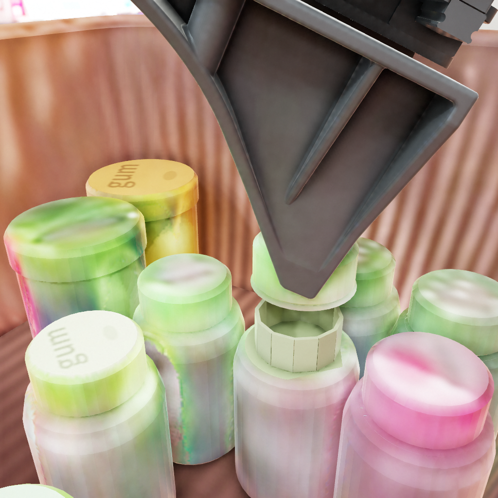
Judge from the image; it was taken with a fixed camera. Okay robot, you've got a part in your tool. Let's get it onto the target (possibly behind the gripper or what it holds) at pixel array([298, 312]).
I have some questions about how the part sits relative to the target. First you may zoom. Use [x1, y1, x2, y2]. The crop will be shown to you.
[210, 200, 400, 390]
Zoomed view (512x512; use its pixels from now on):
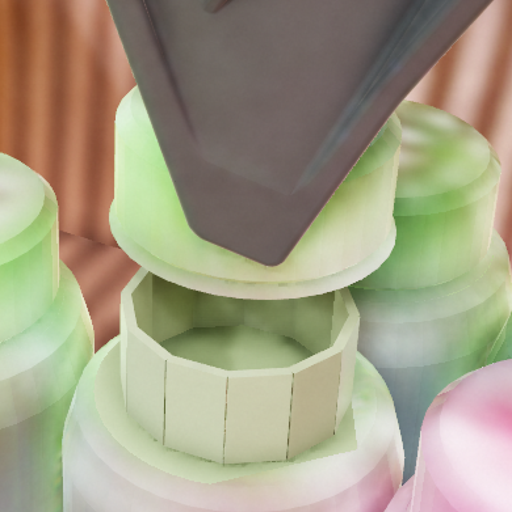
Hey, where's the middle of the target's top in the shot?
(238, 304)
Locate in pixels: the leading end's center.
(251, 218)
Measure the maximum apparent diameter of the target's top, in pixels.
238 px
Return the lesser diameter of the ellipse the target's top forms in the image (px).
136 px
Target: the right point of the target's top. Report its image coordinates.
(359, 312)
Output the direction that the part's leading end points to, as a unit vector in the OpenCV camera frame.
[0.00, 0.88, 0.47]
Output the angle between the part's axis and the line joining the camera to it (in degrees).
58.9°
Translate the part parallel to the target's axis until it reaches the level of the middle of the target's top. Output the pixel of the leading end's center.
(248, 267)
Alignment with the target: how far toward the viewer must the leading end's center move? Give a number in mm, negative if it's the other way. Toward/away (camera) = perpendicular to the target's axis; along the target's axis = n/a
9
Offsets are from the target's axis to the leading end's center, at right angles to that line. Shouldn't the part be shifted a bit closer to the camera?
Yes
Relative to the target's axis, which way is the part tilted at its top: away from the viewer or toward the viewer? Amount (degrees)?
Away, 0.3°
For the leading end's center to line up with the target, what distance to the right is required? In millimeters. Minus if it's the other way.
-1
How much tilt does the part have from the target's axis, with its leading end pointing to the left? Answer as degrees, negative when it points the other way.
0.4
